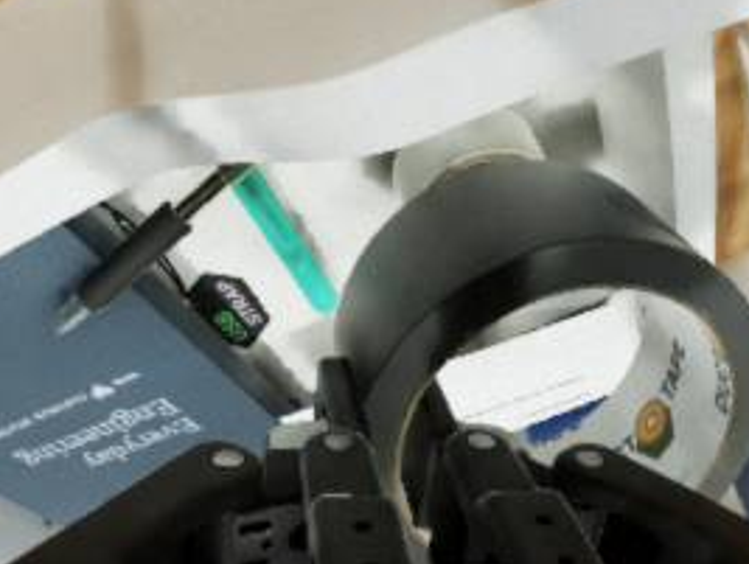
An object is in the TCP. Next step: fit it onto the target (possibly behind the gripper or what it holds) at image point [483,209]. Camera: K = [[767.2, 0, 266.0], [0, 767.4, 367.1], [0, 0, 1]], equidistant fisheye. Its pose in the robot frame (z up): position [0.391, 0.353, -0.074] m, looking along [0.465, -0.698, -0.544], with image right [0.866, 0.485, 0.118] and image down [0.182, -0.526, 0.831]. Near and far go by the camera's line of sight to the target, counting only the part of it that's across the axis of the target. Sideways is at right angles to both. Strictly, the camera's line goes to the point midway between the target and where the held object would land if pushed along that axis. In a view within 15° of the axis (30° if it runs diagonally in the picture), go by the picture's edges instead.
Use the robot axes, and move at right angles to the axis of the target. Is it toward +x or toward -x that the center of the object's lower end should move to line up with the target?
+x
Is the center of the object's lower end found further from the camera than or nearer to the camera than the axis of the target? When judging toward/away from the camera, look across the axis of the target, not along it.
Nearer
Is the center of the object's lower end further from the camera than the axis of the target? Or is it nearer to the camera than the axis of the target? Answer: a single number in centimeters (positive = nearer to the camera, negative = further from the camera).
0.53
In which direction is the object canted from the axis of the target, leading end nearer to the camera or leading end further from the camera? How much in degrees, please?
Further, 24 deg
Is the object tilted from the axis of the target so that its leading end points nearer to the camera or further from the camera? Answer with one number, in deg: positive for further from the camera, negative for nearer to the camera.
24
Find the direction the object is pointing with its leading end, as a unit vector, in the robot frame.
[0.29, -0.31, -0.91]
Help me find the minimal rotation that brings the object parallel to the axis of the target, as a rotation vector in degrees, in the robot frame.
[18, 17, 0]
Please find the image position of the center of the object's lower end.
(514, 333)
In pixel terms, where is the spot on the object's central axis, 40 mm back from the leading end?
(562, 425)
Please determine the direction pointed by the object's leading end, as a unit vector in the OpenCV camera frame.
[-0.01, -0.54, 0.84]
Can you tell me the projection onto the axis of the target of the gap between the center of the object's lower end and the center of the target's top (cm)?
4.84 cm
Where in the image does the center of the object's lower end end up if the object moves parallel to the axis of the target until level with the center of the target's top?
(465, 204)
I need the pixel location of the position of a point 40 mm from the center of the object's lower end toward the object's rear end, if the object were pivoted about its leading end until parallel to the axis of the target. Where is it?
(559, 469)
